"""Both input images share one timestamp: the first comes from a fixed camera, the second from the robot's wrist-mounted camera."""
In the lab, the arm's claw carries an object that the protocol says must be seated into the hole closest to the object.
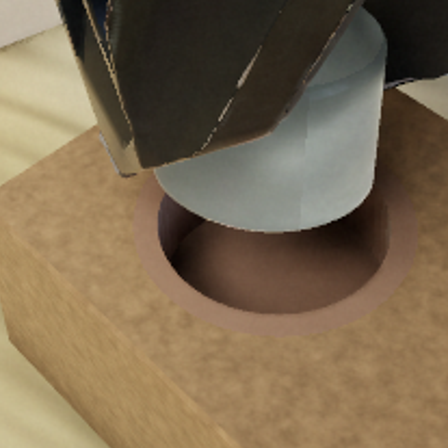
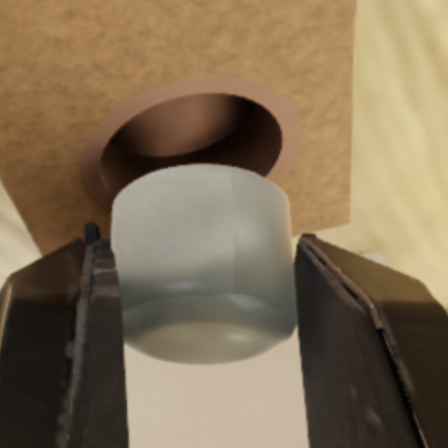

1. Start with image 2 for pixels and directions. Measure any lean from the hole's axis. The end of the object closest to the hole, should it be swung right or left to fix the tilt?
It should be swung left.
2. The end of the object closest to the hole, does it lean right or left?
It leans right.
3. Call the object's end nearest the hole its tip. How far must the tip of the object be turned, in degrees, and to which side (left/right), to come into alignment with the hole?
11.1 degrees, left
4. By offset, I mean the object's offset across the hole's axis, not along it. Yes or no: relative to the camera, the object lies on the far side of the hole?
Yes
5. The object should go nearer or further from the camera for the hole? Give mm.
Nearer, 1.7 mm.
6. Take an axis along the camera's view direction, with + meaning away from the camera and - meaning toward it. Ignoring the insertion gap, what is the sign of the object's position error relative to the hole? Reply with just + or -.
+
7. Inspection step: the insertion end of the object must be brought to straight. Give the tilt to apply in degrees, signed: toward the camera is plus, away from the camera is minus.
-5.7°
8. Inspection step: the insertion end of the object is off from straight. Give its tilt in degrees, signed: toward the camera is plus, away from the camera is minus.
5.7°
